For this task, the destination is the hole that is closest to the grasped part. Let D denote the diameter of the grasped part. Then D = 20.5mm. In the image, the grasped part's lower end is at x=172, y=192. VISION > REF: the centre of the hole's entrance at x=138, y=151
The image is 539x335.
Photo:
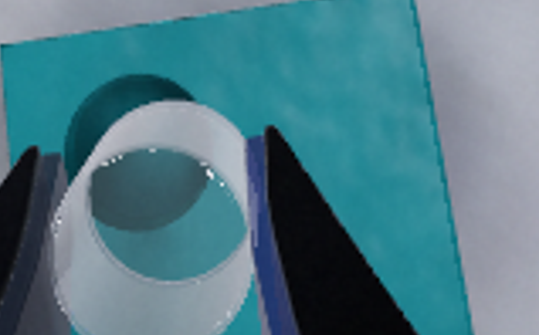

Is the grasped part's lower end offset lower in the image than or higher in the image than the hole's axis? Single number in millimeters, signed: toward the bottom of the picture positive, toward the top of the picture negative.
0
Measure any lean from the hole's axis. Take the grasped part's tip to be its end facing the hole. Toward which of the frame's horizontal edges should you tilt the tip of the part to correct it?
Toward the bottom edge
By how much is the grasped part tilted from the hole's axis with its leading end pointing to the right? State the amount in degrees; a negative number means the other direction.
1
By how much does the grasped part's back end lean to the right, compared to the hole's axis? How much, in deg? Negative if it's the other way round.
-1
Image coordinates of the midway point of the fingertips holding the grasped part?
x=160, y=176
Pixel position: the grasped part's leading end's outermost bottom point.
x=171, y=286
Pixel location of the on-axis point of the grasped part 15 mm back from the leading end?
x=160, y=225
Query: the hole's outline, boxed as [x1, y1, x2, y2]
[63, 74, 213, 231]
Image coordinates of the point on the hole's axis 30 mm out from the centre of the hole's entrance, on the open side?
x=114, y=186
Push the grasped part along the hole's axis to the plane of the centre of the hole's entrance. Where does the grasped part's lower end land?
x=185, y=155
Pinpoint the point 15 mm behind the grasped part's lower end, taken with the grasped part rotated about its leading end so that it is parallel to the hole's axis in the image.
x=163, y=217
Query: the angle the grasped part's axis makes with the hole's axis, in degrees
3
